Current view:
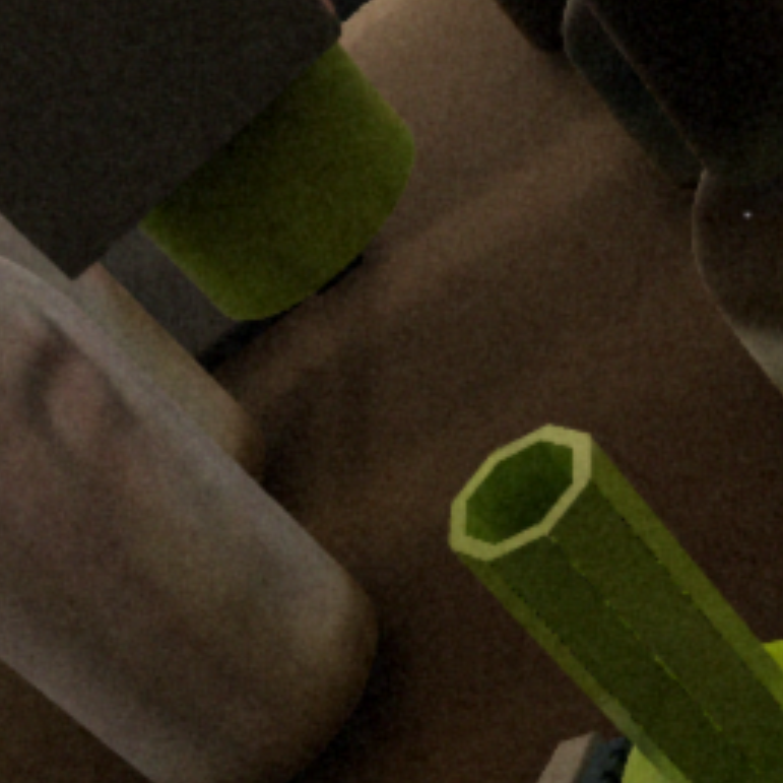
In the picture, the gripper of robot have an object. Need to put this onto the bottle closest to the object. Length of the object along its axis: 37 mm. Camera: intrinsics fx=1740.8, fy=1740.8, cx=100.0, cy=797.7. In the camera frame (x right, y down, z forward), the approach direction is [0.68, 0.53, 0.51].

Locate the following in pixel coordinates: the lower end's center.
x=319, y=229

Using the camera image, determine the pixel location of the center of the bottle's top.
x=517, y=491

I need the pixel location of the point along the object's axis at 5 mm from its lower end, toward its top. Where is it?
x=271, y=175

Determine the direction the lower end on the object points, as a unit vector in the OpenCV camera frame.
[0.69, 0.54, 0.49]

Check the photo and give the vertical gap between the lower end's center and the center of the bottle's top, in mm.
26.5 mm

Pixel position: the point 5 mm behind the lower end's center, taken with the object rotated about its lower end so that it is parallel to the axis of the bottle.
x=272, y=175

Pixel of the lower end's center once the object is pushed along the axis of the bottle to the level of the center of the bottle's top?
x=537, y=476
